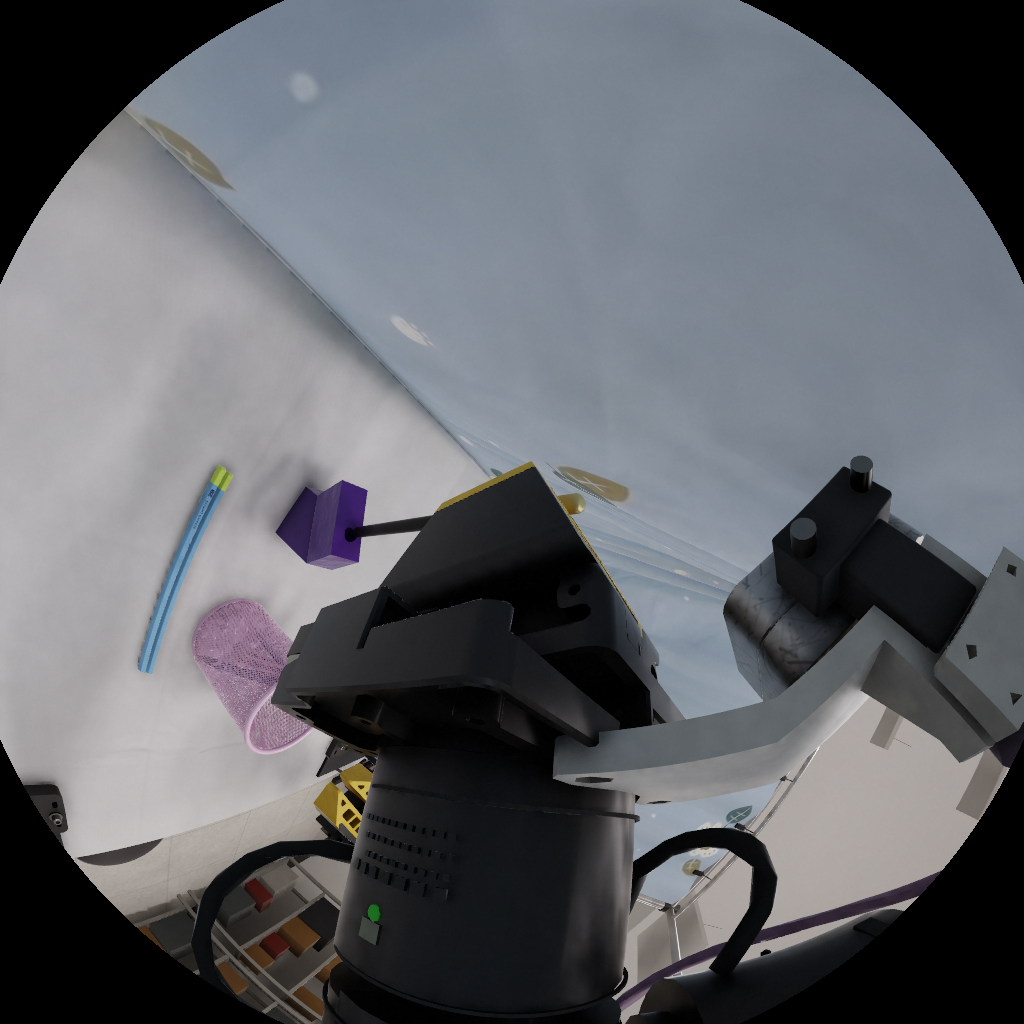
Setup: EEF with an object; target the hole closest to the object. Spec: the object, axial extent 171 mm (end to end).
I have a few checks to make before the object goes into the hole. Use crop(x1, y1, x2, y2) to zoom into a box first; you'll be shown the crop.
crop(310, 480, 410, 580)
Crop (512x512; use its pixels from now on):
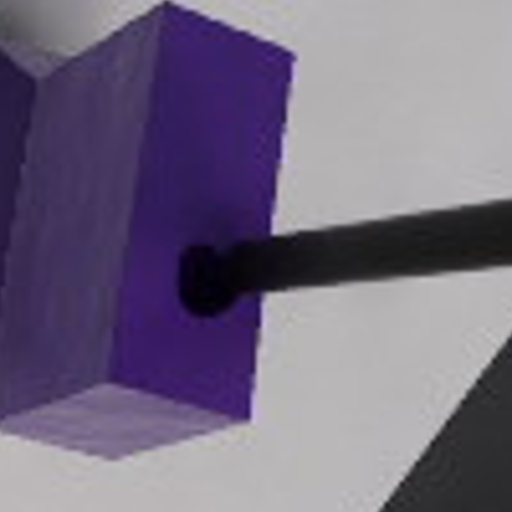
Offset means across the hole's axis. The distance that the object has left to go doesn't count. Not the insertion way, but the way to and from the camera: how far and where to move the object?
4.3 mm closer to the camera
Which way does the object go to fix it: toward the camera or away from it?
Toward the camera, 4.3 mm.
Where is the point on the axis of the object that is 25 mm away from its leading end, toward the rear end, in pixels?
(333, 257)
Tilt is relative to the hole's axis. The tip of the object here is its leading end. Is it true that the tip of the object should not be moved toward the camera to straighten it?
No
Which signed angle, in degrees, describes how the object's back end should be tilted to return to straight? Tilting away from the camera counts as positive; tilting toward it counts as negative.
+10°
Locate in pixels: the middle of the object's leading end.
(247, 268)
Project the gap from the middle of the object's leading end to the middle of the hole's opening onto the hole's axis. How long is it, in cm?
0.37 cm
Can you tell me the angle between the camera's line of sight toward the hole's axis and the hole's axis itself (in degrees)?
33
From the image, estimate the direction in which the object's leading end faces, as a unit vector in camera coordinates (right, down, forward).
[-0.74, 0.10, 0.67]
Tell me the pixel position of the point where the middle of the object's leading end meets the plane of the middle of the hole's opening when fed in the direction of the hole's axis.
(232, 274)
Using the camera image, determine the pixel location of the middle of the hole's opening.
(206, 281)
